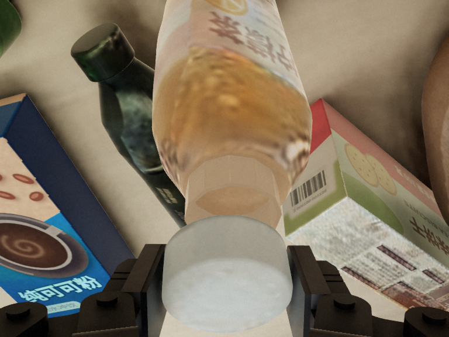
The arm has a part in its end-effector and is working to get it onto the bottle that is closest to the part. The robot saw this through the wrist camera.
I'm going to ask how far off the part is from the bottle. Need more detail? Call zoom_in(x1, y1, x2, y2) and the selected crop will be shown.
zoom_in(120, 107, 350, 337)
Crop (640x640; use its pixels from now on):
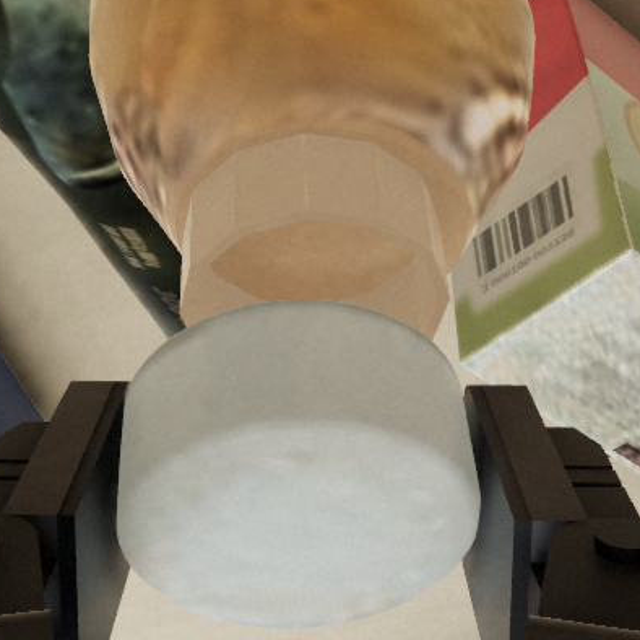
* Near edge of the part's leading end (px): x=287, y=295
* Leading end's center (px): x=292, y=411
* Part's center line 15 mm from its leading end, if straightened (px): x=295, y=525
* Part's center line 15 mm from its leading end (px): x=299, y=523

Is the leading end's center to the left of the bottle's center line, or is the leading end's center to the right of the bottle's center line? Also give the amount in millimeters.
Left, 3.0 mm

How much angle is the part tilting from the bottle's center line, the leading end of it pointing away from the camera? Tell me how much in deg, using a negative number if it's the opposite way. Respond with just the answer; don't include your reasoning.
0.9
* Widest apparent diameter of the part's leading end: 338 px
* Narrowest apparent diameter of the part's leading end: 213 px
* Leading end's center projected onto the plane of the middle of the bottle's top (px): x=290, y=310
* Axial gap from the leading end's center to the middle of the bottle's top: 15.3 mm
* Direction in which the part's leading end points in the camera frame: [-0.05, -0.66, 0.75]
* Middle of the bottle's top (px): x=314, y=307
